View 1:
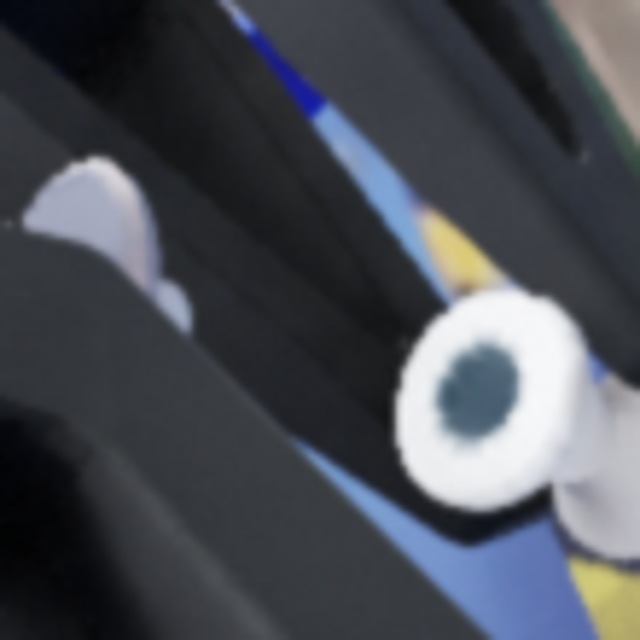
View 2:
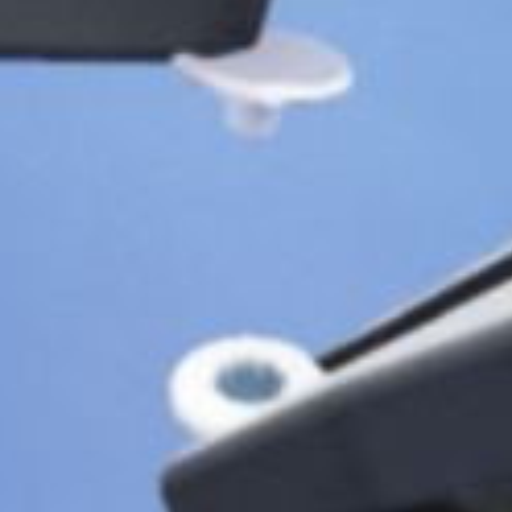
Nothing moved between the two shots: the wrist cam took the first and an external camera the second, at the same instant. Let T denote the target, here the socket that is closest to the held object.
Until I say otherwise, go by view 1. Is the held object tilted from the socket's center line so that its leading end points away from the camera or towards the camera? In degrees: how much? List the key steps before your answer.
If it were straight, the held object would be seen about 52° from end-on
It's seen about 61° from end-on
Its tail end leans 61 - 52 = 9° away from the camera, so its leading end points towards the camera
Answer: towards, 9°

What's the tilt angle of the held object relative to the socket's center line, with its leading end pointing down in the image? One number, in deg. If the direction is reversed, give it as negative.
-10
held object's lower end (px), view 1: x=171, y=327
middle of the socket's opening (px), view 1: x=478, y=392
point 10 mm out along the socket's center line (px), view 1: x=366, y=348
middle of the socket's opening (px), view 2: x=249, y=382
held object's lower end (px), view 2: x=249, y=129
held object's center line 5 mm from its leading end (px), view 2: x=259, y=70
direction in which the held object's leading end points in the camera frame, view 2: [-0.12, 0.87, 0.48]
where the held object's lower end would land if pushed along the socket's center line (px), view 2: x=250, y=365
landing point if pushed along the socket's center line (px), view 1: x=466, y=434
